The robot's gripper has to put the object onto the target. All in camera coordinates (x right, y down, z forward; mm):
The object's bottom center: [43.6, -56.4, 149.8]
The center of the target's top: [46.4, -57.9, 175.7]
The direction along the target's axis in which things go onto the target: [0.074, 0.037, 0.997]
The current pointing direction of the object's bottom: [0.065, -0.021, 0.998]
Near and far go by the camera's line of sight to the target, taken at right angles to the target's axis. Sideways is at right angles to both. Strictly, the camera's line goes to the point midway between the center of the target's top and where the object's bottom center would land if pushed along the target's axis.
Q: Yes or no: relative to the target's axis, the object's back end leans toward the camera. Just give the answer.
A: yes
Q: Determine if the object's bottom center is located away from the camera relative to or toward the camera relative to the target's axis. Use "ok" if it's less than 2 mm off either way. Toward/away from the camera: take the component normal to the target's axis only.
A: toward
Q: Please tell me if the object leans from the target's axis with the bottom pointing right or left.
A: left
